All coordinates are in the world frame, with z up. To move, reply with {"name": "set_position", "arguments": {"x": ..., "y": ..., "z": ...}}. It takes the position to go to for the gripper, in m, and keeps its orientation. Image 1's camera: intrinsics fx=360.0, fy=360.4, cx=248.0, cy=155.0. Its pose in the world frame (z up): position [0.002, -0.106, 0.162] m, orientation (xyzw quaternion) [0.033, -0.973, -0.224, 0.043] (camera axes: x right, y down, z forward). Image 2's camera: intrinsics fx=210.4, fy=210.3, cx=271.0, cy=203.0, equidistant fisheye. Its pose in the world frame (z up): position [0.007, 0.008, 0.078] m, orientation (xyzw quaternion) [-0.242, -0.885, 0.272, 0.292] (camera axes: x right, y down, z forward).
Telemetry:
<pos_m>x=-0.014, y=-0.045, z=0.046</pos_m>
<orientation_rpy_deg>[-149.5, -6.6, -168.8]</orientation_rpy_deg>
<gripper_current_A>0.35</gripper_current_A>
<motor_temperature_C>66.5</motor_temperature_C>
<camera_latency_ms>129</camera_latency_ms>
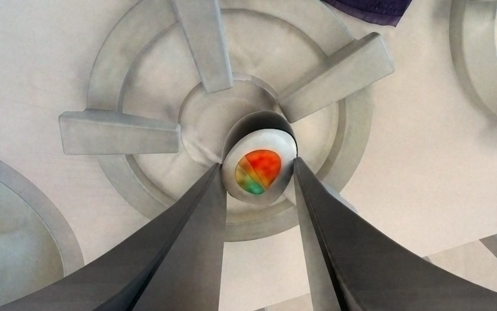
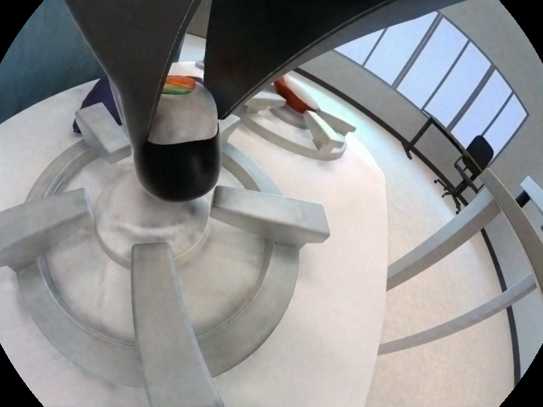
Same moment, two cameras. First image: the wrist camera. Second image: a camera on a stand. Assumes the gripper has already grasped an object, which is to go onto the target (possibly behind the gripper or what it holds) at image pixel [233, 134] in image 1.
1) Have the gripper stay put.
{"name": "set_position", "arguments": {"x": -0.014, "y": -0.045, "z": 0.046}}

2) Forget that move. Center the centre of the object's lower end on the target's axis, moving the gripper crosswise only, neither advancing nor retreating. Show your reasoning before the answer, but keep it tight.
Now at x=-0.014, y=-0.045, z=0.046
Move by x=0.010, y=0.000, z=0.000
x: -0.014 + 0.010 = -0.004
y: -0.045 + 0.000 = -0.045
z: 0.046 + 0.000 = 0.046
So: {"name": "set_position", "arguments": {"x": -0.004, "y": -0.045, "z": 0.046}}
